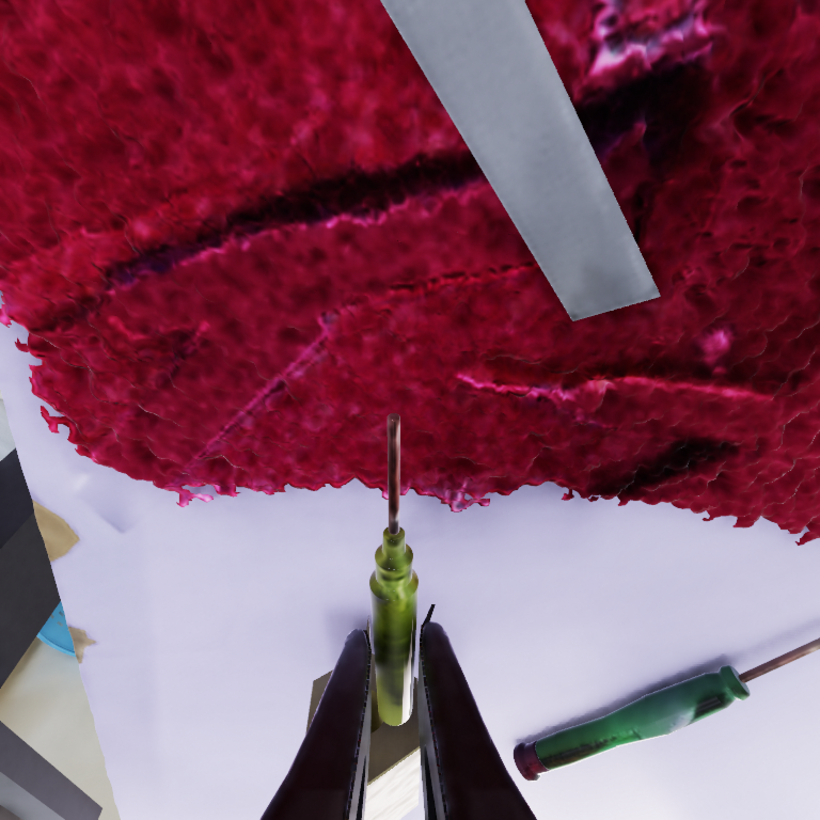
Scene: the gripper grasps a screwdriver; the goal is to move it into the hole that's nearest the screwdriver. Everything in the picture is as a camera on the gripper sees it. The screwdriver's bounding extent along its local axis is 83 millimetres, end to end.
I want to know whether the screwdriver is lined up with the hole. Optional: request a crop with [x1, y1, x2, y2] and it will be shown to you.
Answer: [290, 550, 560, 820]
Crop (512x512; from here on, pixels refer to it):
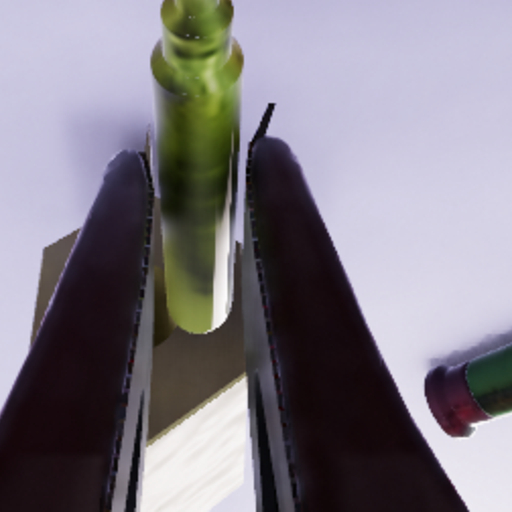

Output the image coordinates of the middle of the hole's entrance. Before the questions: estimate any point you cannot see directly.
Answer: (139, 306)

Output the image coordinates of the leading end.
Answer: (199, 299)

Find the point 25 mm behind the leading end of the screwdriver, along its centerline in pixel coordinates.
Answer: (198, 188)

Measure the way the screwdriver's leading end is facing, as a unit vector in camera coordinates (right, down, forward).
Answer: [-0.01, 0.84, 0.55]

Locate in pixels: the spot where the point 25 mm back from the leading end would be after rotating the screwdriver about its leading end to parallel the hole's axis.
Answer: (196, 188)

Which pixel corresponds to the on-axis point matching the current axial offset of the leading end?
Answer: (132, 236)

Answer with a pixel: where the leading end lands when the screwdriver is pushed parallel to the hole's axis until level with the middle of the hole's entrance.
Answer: (201, 368)

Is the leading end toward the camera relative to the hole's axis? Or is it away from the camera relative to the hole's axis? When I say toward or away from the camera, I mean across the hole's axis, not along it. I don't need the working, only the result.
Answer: Toward

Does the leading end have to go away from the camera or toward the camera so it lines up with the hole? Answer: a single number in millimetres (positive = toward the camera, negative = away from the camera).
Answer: -8.8

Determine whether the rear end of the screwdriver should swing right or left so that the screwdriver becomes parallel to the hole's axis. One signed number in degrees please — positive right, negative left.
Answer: 0
